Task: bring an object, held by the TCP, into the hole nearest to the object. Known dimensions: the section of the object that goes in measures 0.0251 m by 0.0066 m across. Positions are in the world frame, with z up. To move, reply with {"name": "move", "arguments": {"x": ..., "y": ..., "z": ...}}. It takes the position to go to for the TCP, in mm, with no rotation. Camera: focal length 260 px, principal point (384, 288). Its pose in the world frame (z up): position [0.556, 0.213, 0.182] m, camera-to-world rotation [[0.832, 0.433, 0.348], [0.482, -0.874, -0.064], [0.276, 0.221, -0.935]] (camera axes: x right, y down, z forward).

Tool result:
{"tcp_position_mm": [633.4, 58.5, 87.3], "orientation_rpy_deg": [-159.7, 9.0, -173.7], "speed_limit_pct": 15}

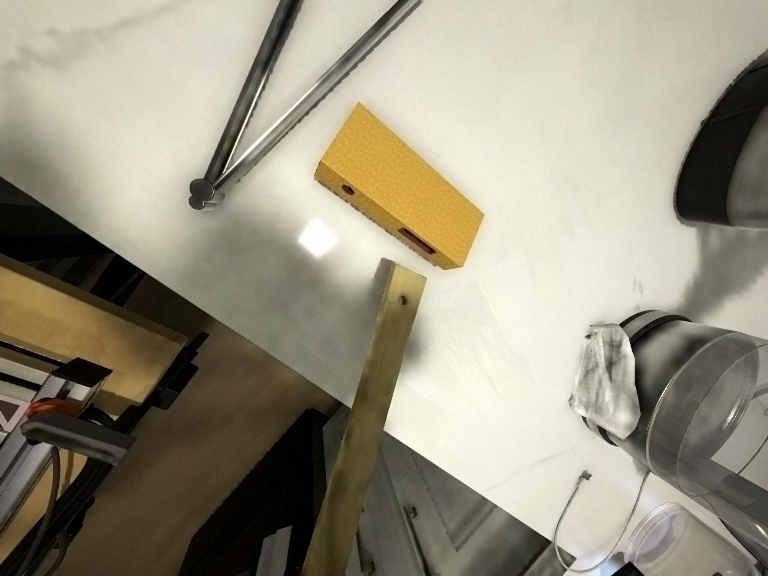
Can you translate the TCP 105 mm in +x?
{"name": "move", "arguments": {"x": 738.4, "y": 58.5, "z": 87.3}}
